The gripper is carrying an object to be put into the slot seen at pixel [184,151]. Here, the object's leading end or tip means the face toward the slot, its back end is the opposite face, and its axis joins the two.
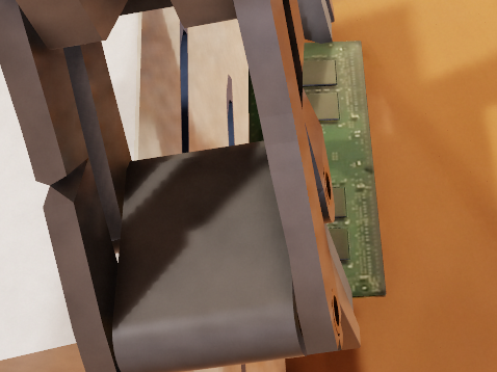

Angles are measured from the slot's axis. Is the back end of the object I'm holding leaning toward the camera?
No.
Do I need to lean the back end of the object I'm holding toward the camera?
Yes.
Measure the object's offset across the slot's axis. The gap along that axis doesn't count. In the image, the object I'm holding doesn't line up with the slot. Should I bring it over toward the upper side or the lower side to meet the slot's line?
upper
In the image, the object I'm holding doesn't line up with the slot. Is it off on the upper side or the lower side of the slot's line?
lower
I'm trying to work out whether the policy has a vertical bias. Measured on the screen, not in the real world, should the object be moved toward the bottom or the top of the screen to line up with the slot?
Top
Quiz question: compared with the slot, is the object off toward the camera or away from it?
Away from it
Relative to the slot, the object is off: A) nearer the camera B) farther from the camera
B
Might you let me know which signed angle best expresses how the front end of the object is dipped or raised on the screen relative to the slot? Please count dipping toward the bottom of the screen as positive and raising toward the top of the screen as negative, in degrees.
-12°
